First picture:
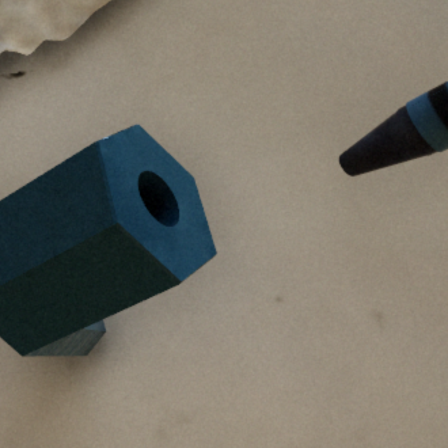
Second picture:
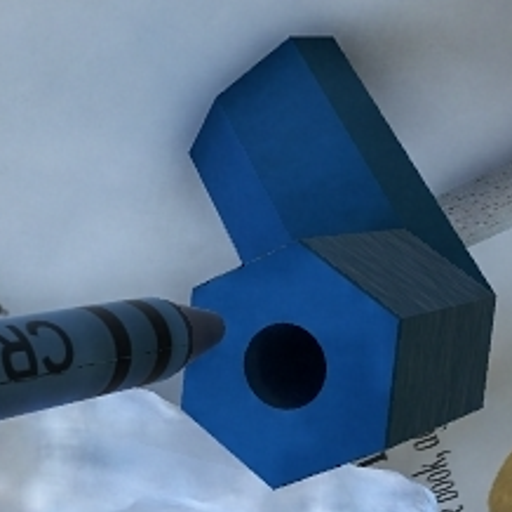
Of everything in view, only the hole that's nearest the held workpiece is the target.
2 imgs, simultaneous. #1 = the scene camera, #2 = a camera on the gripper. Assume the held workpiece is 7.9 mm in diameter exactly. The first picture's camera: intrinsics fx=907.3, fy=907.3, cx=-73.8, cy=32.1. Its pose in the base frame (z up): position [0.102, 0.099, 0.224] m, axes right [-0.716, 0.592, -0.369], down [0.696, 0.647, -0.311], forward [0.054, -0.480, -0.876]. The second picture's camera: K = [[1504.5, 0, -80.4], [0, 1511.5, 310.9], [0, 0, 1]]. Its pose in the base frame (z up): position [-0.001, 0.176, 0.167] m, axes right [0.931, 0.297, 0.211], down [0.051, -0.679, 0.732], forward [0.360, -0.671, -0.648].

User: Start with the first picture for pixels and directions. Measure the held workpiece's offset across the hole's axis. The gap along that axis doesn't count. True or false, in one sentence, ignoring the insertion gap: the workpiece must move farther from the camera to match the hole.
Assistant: False, it must not move farther from the camera.
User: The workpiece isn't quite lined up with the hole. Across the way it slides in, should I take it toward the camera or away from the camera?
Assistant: toward
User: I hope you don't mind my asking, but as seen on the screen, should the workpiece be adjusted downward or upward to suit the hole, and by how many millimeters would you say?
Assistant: Upward, 8 mm
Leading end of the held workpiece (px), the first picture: (344, 166)
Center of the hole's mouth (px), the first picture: (158, 198)
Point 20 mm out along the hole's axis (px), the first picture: (258, 144)
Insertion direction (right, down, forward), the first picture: [-0.62, 0.52, 0.59]
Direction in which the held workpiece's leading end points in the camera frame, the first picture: [-0.62, 0.53, 0.58]
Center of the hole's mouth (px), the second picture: (284, 366)
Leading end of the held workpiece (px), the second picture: (211, 328)
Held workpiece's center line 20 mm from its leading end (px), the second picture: (108, 347)
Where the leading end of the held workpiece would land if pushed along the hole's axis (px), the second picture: (323, 306)
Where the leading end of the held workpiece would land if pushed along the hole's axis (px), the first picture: (187, 243)
